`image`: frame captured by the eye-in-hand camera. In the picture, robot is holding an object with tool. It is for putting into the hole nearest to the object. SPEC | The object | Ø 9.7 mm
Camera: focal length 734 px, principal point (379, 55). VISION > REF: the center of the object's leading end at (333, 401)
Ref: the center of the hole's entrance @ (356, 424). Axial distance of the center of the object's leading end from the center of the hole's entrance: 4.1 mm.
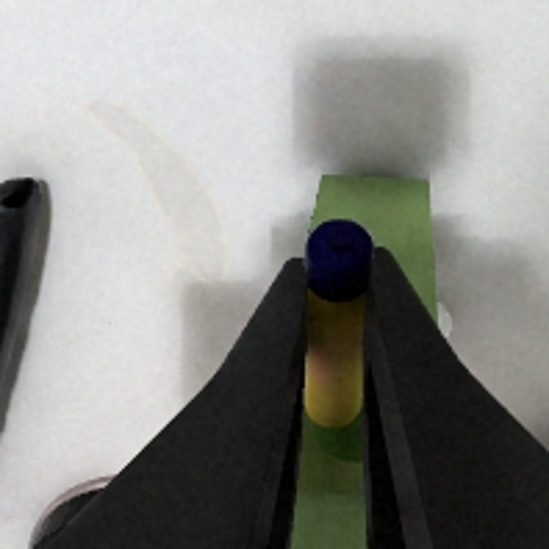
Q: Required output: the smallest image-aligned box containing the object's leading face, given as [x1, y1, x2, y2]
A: [304, 374, 361, 430]
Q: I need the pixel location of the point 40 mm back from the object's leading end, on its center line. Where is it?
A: (340, 246)
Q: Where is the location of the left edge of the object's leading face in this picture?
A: (304, 401)
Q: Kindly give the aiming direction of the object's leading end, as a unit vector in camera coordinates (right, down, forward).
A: [-0.06, 0.81, 0.58]
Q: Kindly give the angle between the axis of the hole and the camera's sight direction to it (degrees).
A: 46°
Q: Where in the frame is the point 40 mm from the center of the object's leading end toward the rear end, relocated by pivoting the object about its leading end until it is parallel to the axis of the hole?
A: (336, 191)
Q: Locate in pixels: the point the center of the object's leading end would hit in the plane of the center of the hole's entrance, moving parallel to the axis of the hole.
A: (332, 420)
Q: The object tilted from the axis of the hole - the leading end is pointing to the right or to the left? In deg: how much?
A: left, 1°
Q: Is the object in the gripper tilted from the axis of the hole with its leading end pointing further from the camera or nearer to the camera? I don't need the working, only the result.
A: further
